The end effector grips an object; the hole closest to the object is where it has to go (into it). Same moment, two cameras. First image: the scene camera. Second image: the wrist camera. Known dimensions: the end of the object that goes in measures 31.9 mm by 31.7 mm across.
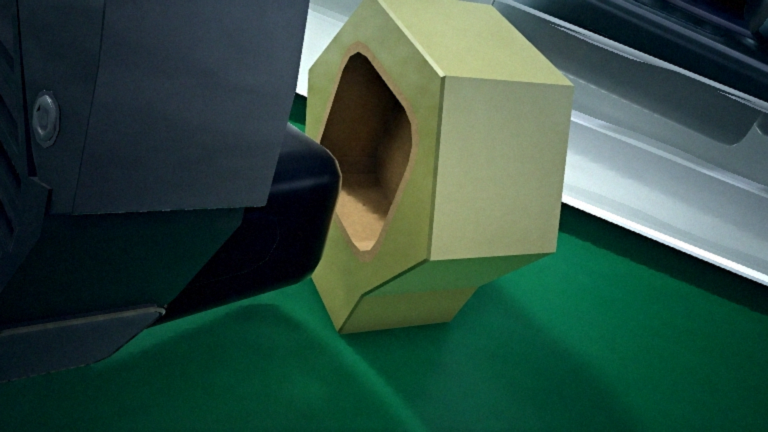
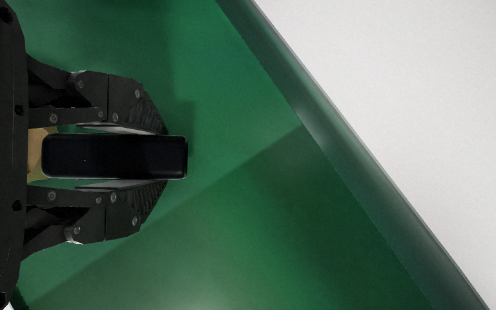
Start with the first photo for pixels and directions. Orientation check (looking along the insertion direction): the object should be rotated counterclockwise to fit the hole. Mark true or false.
False

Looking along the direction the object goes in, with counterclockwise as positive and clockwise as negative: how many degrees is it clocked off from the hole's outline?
9°

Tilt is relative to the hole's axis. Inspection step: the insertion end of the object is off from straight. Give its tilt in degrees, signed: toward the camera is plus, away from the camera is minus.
-17°

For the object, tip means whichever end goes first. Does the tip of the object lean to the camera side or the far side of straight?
It leans to the far side, by 17°.

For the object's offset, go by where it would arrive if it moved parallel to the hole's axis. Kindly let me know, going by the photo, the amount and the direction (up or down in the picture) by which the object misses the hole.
Down, 8.7 mm

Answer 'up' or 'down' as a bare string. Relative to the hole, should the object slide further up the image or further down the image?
up

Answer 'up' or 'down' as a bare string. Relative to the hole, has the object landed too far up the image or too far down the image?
down

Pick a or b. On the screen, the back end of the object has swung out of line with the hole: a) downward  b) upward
a

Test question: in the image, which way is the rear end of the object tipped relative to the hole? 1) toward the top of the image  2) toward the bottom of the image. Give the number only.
2

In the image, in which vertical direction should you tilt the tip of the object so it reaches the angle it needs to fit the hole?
Down

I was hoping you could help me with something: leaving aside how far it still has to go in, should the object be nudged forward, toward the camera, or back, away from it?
forward

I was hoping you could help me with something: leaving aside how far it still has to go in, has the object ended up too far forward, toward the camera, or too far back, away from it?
back
